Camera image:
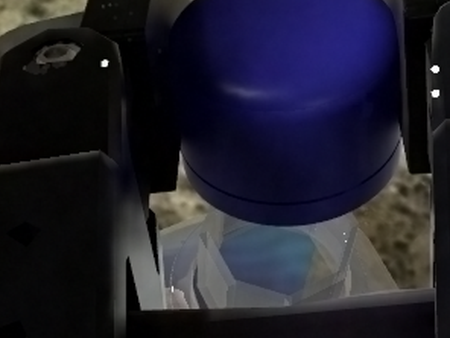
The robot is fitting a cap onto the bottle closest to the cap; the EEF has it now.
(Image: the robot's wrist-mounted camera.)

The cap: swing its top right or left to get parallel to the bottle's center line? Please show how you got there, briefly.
Lower end at [291, 146]
20 mm back along its center line: [281, 24]
If it were straight, that would be at [308, 52]
The difference has a component of 31.5 px left
At about 8.4 px/mm, that's 31.5 / 8.4 = 3.8 mm
Its top leans asin(3.8 / 20) = 11° that way, so its lower end points right
Answer: right

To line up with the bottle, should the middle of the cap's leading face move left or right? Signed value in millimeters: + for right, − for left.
0.5

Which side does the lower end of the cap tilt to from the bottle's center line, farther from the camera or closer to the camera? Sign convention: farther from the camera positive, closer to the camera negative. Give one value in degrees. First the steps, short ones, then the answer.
Lower end at [291, 146]
20 mm back along its center line: [281, 24]
If it were straight, that would be at [308, 52]
The difference has a component of 27.8 px farther from the camera
At about 6.43 px/mm, that's 27.8 / 6.43 = 4.3 mm
Its top leans asin(4.3 / 20) = 12° that way, so its lower end points closer to the camera
Answer: -12

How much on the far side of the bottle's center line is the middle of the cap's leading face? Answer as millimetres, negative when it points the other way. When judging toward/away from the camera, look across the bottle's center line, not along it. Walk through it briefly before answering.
Lower end at [291, 146], bottle at [280, 229]
Gap along the axis ≈ 19.2 mm
Pushed straight on, it lands at [279, 216]
Its miss has a component of 12.4 px farther from the camera
Scale that way ≈ 5.95 px/mm
Offset = 12.4 / 5.95 = 2.1 mm
Answer: 2.1

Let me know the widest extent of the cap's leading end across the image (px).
218 px

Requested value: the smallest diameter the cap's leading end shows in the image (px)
149 px

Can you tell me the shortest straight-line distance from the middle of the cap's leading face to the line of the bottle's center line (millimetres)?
2.1 mm
